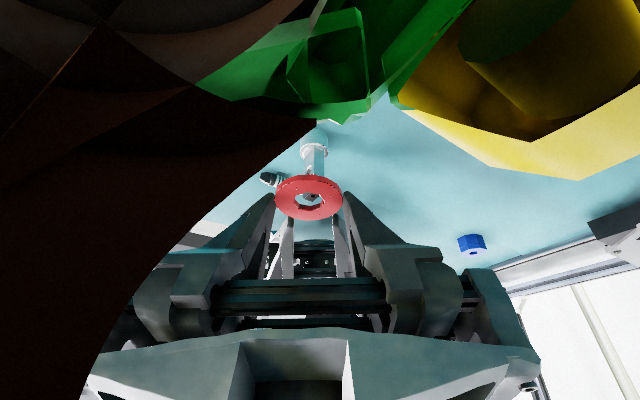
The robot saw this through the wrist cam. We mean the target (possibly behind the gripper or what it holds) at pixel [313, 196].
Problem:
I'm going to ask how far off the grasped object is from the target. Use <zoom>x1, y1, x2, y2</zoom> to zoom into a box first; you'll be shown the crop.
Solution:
<zoom>240, 120, 360, 240</zoom>
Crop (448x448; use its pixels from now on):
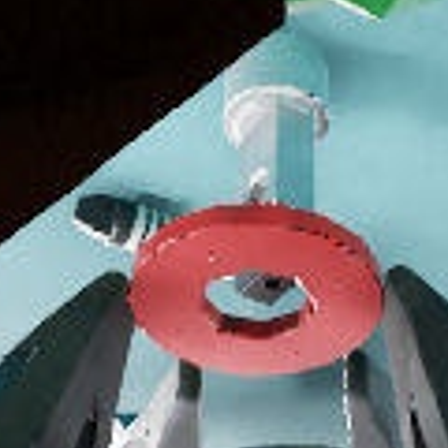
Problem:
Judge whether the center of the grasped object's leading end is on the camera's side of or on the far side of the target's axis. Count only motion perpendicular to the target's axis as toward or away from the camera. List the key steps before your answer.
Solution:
Leading end at [257, 284], target at [273, 284]
Gap along the axis ≈ 4.9 mm
Pushed straight on, it lands at [257, 261]
Its miss has a component of 22.9 px towards the camera
Scale that way ≈ 3.24 px/mm
Offset = 22.9 / 3.24 = 7.1 mm
Answer: Camera's side
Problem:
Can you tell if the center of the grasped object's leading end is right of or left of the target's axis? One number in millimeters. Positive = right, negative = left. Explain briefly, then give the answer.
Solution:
Leading end at [257, 284], target at [273, 284]
Gap along the axis ≈ 4.9 mm
Pushed straight on, it lands at [257, 261]
Its miss has a component of 16.0 px left
Scale that way ≈ 5.62 px/mm
Offset = 16.0 / 5.62 = 2.8 mm
Answer: -2.8
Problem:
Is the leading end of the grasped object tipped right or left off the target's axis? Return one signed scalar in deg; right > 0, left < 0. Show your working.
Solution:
Leading end at [257, 284]
10 mm back along its center line: [255, 332]
If it were straight, that would be at [255, 333]
The difference has a component of 0.1 px right
At about 5.99 px/mm, that's 0.1 / 5.99 = 0.0 mm
Its rear end leans asin(0.0 / 10) = 0° that way
Answer: 0
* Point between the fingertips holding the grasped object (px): [258, 308]
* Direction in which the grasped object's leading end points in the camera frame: [0.00, -0.80, 0.60]
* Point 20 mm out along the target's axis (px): [271, 381]
